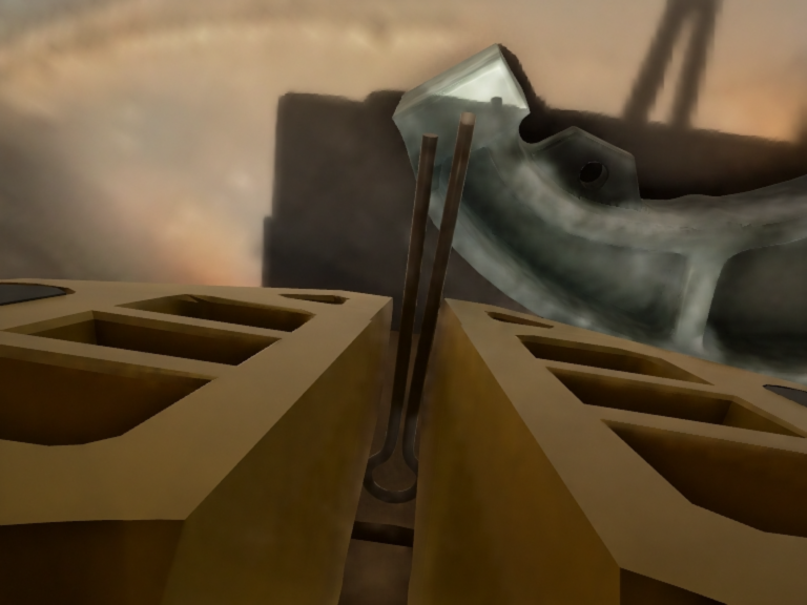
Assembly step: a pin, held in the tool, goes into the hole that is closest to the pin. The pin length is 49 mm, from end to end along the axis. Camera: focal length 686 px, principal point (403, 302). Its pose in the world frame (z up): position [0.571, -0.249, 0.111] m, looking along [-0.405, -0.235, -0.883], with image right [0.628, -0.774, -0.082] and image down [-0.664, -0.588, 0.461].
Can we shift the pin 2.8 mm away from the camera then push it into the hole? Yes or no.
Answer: No. That move goes the wrong way. Move the pin 2.8 mm toward the camera. Then push it straight in.

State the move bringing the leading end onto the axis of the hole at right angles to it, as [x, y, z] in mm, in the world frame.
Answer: [-0.2, 0.3, 2.8]

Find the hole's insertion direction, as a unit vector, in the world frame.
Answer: [-0.84, -0.54, 0.00]

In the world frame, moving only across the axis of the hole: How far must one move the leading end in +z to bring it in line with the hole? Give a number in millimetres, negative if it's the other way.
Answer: 2.8
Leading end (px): (390, 501)
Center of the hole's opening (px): (383, 533)
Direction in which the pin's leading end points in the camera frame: [-0.12, 0.87, 0.47]
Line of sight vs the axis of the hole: 43.4°
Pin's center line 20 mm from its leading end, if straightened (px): (408, 368)
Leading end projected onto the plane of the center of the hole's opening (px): (388, 516)
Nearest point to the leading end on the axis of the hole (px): (385, 517)
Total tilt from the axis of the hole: 0.8°
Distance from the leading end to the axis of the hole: 2.8 mm
